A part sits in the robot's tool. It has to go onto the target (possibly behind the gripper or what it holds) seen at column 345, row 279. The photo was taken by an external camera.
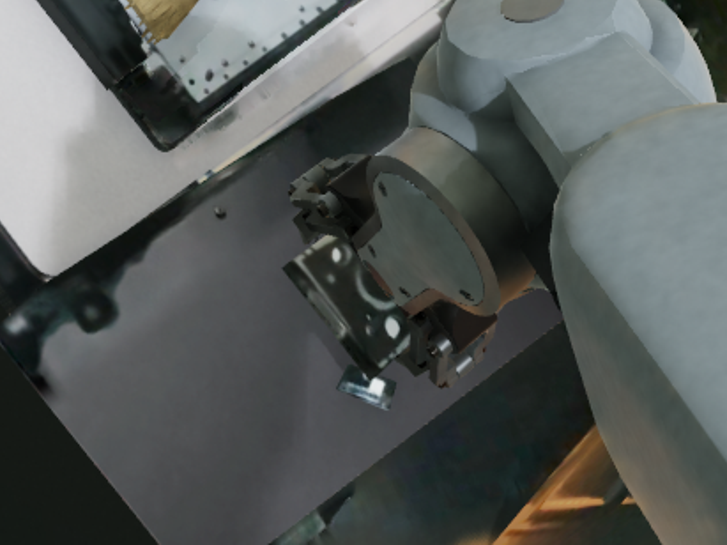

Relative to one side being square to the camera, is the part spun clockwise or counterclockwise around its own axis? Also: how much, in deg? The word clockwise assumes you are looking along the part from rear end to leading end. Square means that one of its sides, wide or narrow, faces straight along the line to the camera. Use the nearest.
counterclockwise, 1°

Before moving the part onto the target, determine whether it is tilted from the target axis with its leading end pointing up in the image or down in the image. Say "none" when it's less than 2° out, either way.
down

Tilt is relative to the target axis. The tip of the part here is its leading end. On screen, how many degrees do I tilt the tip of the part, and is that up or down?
11°, up

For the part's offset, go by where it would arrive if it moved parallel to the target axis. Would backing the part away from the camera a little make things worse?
Yes

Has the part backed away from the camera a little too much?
Yes

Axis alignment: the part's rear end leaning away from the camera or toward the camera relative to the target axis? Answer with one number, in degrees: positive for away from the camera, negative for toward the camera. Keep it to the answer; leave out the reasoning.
+7

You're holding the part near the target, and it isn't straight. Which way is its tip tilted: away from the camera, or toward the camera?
toward

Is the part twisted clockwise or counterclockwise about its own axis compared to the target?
counterclockwise

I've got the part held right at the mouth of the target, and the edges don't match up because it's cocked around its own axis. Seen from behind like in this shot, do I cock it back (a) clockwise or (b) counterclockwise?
a

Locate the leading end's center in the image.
[382, 278]

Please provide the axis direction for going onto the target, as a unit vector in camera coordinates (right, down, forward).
[-0.56, 0.26, 0.79]

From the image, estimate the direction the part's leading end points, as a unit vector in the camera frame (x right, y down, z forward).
[-0.57, 0.46, 0.68]

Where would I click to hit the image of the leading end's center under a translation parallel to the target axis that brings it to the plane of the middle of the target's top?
[368, 283]
